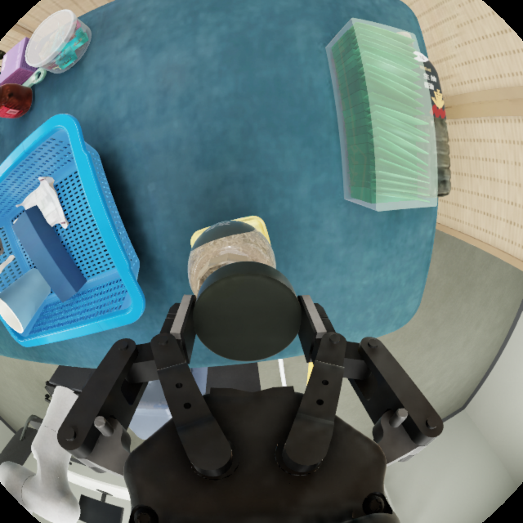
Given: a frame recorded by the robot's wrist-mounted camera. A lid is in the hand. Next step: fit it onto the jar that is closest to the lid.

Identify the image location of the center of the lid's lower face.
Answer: (246, 306)
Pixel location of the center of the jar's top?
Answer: (231, 295)
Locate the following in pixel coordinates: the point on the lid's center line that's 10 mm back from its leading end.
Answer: (247, 315)
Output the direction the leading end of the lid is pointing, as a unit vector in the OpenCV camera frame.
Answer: [-0.08, -0.39, 0.92]
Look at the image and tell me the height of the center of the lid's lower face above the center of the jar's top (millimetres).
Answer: 28.2 mm
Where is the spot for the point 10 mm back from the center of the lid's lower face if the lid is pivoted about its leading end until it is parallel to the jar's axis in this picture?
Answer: (247, 315)
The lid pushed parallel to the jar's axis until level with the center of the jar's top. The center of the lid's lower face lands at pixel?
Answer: (244, 285)
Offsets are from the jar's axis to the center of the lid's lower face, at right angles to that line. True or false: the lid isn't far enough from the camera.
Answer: True
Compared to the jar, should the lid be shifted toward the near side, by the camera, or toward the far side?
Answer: Toward the far side, 8.1 mm.
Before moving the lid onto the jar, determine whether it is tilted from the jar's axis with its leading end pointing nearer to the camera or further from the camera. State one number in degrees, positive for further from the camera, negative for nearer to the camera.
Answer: -1
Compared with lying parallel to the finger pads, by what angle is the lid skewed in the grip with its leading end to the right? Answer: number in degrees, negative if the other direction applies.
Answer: 0
